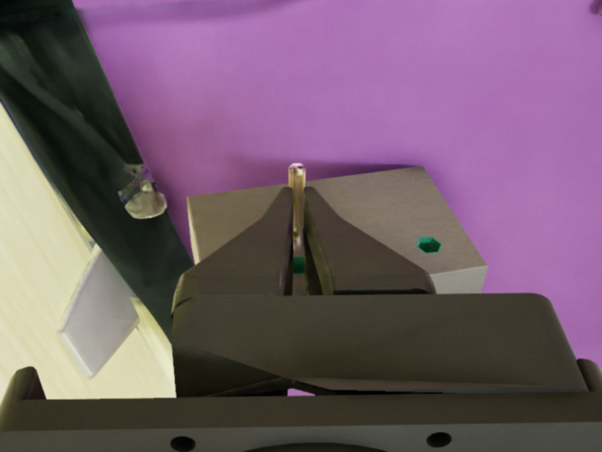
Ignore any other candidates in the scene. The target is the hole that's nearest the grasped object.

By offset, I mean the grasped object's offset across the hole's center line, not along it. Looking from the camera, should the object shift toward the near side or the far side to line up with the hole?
Far side
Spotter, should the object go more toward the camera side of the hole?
No
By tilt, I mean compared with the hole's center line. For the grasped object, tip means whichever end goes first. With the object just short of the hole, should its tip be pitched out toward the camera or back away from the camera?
Back away from the camera
